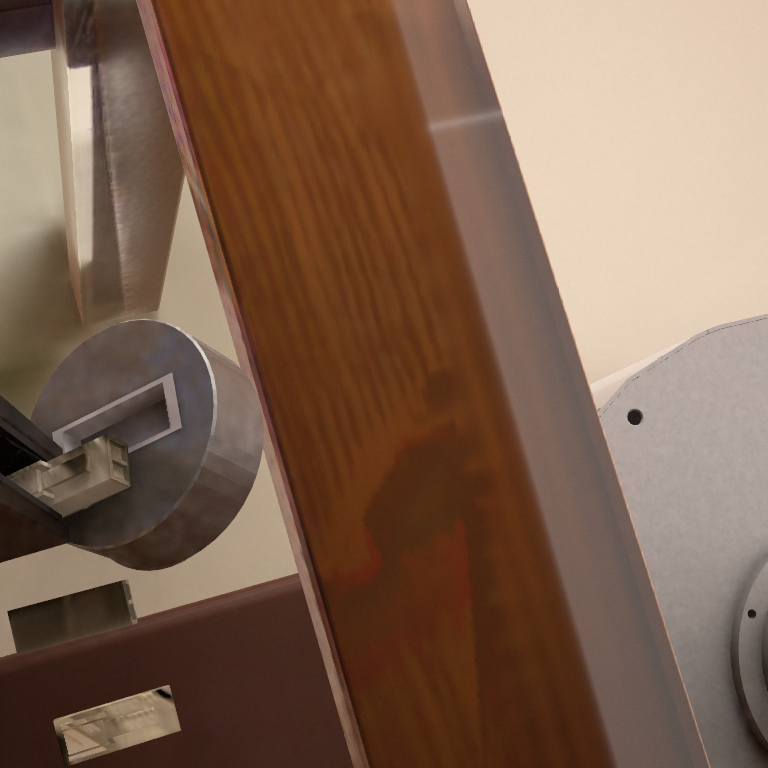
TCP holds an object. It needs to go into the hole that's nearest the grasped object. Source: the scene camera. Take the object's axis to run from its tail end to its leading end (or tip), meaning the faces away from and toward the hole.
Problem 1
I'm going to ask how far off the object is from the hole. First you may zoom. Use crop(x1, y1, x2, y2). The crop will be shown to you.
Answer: crop(0, 240, 360, 600)
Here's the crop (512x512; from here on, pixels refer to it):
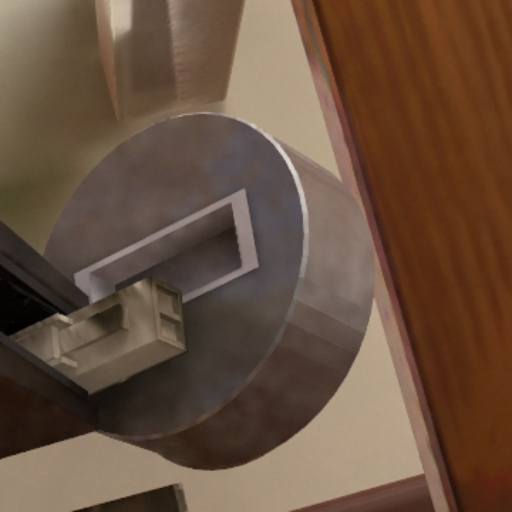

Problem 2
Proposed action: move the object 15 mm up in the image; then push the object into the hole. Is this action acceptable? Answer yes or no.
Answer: Yes. It's already straight, so go ahead.

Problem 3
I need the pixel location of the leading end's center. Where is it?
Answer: (114, 353)

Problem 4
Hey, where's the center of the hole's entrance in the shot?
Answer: (163, 270)

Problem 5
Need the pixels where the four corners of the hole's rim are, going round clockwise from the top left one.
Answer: (88, 273), (231, 201), (242, 267), (96, 338)

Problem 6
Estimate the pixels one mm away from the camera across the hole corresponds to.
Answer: 4.6

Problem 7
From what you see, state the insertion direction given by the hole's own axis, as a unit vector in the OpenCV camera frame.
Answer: [0.46, 0.33, 0.83]

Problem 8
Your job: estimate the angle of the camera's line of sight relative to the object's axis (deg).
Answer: 44°

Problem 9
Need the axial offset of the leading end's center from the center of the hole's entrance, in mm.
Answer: 2 mm

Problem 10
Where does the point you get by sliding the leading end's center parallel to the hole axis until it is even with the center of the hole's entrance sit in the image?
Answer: (123, 356)

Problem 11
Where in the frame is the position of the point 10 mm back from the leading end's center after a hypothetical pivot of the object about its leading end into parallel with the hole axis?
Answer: (71, 336)

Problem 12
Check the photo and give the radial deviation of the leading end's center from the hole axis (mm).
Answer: 15 mm
